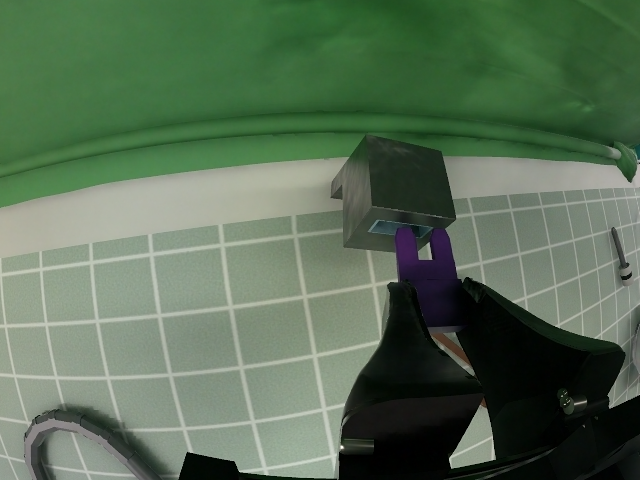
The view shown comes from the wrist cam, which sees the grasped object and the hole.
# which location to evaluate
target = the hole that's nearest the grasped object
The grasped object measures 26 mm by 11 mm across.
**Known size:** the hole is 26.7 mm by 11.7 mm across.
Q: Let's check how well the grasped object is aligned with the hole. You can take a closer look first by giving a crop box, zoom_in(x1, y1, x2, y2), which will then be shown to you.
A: zoom_in(300, 160, 510, 370)
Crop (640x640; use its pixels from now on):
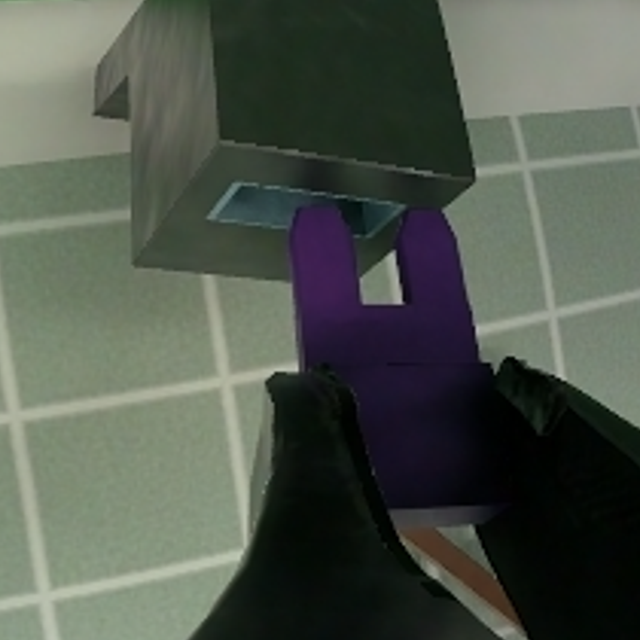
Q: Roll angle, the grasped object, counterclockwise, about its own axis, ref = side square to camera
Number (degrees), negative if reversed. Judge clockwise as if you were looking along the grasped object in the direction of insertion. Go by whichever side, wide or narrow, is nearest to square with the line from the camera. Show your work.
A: Across its leading end, its midline runs from (292, 209) to (442, 213)
Square to the camera, that would run from (291, 224) to (446, 198)
So it's rolled about 20° clockwise
So: -20
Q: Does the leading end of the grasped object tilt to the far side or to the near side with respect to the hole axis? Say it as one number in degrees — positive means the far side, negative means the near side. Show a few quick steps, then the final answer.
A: If it were straight, the grasped object would be seen about 64° from end-on
It's seen about 59° from end-on
Its tail end leans 64 - 59 = 5° to the near side, so its leading end points to the far side
So: +5
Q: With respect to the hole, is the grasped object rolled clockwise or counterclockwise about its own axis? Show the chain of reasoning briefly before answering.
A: Across its leading end, its midline runs from (292, 209) to (442, 213)
Matched to the hole, that would run from (297, 200) to (435, 222)
So it's rolled about 12° counterclockwise
So: Counterclockwise
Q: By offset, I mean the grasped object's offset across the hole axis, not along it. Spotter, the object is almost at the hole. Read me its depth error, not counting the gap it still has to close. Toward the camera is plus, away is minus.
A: +2.3 mm
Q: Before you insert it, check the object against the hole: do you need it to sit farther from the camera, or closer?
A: Farther
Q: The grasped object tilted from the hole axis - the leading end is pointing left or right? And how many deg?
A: Left, 1°
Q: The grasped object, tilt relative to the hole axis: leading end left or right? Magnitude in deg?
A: Left, 1°
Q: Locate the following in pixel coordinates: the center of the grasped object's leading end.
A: (369, 211)
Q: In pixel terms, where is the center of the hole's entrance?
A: (307, 212)
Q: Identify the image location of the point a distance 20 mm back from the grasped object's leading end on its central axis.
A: (387, 332)
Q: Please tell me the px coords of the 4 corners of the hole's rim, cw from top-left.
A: (241, 184), (399, 205), (364, 236), (214, 218)
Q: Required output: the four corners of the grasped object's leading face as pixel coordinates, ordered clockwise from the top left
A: (295, 202), (446, 206), (438, 220), (289, 216)
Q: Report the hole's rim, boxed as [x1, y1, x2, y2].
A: [214, 184, 399, 236]
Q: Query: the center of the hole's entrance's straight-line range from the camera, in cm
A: 15.0 cm
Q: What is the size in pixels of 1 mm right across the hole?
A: 6.4
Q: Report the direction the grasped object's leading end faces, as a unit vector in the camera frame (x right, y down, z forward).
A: [0.03, -0.86, 0.51]
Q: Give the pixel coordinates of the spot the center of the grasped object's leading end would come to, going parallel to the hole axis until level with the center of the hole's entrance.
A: (367, 198)
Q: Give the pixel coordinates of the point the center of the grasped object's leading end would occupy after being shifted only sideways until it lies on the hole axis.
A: (308, 225)
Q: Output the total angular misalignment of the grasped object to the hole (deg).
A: 6°
